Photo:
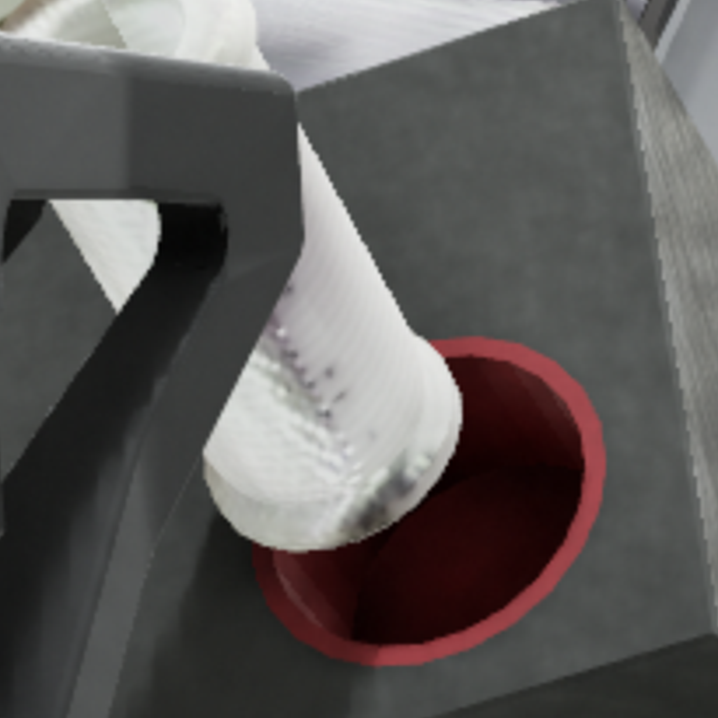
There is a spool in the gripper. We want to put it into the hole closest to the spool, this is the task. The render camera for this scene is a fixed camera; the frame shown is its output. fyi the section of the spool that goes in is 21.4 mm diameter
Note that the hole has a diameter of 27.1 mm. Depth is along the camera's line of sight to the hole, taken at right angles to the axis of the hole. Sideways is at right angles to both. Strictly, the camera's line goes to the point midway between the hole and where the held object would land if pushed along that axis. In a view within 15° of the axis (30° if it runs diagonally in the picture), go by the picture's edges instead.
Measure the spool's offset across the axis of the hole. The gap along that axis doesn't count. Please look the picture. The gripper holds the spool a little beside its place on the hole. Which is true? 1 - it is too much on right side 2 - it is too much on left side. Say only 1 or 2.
2

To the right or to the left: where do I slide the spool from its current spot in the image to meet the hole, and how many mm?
To the right, 3.3 mm

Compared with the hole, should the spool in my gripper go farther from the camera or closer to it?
It should go closer to the camera.

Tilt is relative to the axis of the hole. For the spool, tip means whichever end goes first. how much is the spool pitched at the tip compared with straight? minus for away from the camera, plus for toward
+4.7°

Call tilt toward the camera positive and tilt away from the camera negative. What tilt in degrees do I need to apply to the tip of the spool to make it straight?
-4.7°

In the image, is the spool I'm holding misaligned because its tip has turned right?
No
